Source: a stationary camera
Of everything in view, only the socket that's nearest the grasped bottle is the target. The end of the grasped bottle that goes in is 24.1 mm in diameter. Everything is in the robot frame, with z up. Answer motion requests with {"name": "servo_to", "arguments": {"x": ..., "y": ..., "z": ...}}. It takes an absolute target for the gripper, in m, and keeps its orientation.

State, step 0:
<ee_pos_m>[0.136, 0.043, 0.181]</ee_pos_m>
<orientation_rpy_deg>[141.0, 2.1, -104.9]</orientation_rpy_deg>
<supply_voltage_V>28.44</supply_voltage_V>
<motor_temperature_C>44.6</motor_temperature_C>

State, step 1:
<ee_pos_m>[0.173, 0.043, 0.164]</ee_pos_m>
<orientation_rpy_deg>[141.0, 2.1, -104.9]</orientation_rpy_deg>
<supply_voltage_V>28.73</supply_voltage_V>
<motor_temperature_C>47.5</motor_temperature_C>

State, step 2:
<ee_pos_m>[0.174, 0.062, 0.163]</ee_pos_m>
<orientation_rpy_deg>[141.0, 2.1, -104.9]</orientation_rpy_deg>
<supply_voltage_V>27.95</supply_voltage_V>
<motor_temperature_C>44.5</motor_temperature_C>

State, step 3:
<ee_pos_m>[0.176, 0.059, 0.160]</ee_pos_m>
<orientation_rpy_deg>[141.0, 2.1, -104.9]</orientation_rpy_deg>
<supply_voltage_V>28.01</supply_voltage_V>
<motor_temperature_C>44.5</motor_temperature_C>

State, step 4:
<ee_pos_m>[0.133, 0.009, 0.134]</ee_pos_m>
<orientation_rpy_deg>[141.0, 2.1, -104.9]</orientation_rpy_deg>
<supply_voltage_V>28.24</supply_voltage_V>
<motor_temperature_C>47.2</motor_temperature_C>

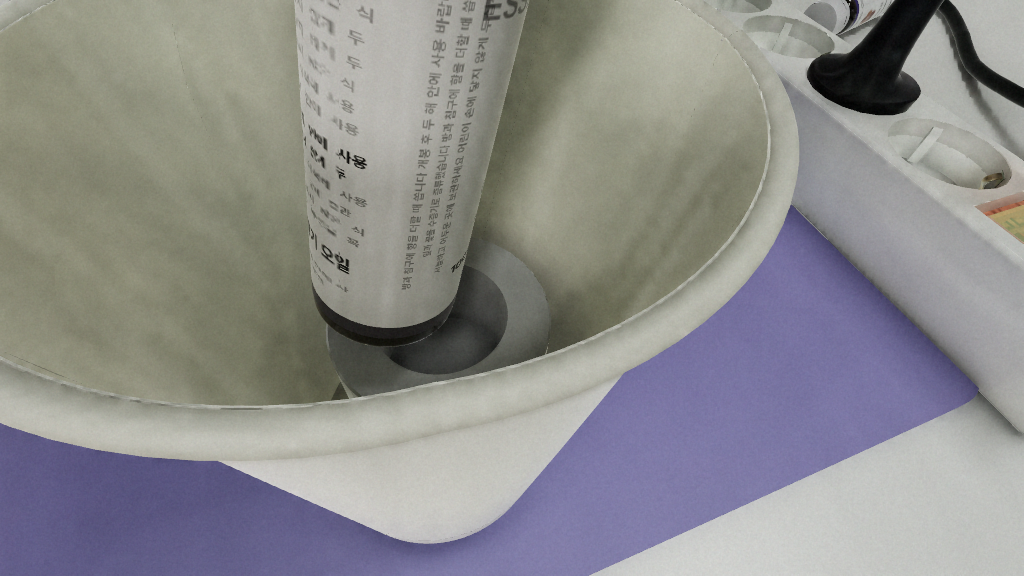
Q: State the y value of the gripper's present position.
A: 0.009
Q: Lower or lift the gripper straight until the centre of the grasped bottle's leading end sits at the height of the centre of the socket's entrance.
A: {"name": "servo_to", "arguments": {"x": 0.133, "y": 0.009, "z": 0.119}}
